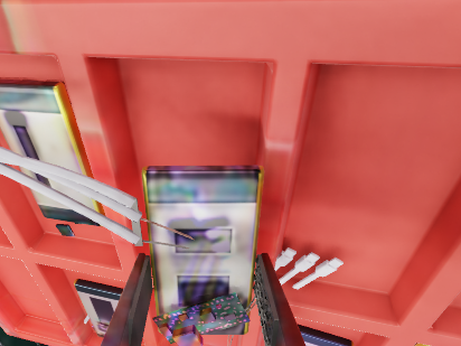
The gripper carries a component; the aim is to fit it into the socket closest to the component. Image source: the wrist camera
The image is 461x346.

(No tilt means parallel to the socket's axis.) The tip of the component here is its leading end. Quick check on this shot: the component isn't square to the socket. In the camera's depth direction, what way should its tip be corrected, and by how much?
Toward the camera, 16°
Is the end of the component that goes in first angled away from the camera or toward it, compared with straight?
away
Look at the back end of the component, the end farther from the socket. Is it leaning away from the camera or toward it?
Toward it
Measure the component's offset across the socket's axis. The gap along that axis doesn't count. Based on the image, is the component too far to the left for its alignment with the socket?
No
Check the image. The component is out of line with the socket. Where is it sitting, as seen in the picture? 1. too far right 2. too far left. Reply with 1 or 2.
1
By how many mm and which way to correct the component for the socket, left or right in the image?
21 mm left
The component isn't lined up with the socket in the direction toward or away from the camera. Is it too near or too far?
Too far
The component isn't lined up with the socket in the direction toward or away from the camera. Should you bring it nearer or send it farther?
Nearer
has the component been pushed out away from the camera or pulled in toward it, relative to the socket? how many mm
pushed out away from the camera, 8 mm
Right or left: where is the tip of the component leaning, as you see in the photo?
left
